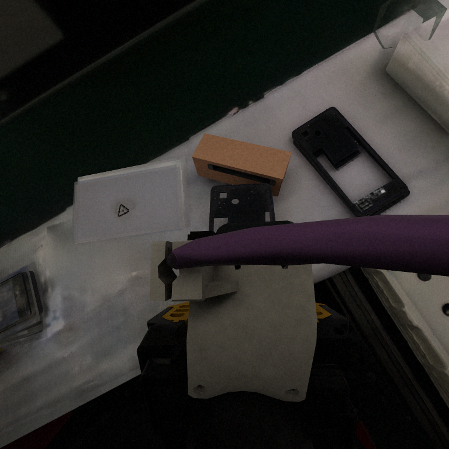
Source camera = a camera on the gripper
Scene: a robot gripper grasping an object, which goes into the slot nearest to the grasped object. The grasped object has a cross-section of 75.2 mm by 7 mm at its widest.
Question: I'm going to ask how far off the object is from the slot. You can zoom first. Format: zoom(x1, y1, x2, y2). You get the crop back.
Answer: zoom(180, 100, 310, 230)
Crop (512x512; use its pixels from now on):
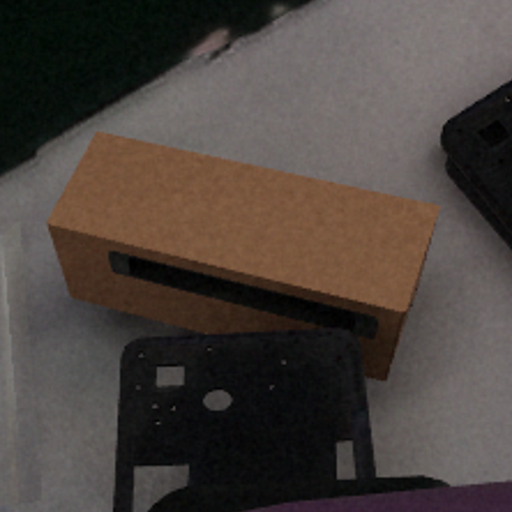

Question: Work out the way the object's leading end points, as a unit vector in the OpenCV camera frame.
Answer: [0.01, -0.89, 0.46]

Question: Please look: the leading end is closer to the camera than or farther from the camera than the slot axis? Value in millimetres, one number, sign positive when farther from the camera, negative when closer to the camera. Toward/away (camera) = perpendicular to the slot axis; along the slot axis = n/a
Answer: -1.2

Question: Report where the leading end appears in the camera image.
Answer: (238, 336)

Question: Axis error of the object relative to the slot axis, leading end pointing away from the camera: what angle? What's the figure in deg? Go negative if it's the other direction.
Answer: +9

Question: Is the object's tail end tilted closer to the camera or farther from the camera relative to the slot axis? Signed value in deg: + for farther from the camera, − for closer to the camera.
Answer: -9

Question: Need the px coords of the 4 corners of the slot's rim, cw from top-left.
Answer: (126, 255), (357, 313), (353, 332), (130, 275)

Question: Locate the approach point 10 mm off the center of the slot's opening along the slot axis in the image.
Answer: (228, 317)

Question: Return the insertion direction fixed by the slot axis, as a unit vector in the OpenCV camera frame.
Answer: [0.36, -0.86, 0.36]

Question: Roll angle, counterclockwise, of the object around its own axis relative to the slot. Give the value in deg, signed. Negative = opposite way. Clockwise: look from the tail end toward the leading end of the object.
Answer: +1

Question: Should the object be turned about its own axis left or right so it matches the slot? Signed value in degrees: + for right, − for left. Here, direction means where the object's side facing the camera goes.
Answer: +1

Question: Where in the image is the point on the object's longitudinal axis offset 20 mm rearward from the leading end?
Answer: (240, 388)

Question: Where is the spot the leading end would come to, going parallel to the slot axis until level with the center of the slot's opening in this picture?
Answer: (254, 298)

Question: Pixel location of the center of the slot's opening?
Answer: (238, 293)

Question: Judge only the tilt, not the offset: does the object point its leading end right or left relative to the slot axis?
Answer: left

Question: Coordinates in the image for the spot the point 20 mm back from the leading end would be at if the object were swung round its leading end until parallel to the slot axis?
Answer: (217, 388)
